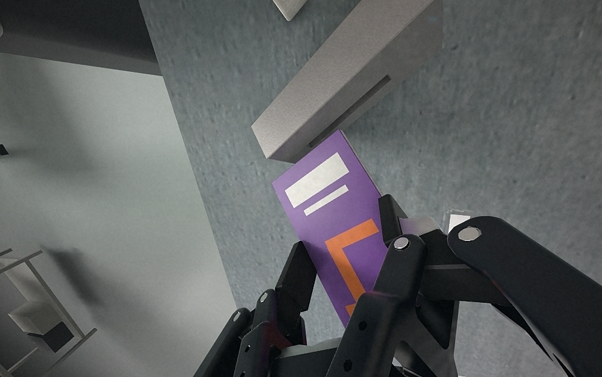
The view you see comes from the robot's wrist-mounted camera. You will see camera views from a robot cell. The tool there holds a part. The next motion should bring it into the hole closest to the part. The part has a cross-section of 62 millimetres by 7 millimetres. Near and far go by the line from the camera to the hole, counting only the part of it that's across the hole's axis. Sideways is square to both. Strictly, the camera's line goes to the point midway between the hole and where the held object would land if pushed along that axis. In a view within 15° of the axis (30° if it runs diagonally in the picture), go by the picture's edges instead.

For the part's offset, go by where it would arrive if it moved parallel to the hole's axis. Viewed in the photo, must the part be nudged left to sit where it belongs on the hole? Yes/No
No

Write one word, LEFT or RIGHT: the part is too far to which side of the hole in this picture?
LEFT

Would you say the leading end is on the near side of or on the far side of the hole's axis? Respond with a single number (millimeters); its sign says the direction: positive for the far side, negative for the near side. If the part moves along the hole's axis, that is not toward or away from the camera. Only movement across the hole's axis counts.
4.4

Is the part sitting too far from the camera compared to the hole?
Yes

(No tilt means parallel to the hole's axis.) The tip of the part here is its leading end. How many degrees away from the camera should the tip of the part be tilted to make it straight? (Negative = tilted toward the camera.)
6°

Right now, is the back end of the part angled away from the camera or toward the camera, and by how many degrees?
Away from the camera, 6 degrees
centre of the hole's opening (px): (344, 115)
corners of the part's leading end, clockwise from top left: (270, 183), (338, 128), (342, 130), (276, 182)
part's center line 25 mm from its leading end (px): (321, 191)
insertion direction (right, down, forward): [-0.44, -0.85, 0.30]
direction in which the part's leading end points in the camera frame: [-0.47, -0.86, 0.21]
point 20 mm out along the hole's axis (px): (361, 140)
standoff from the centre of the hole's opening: 7.7 mm
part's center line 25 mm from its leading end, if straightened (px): (320, 190)
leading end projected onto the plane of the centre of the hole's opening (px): (298, 150)
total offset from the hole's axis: 37.1 mm
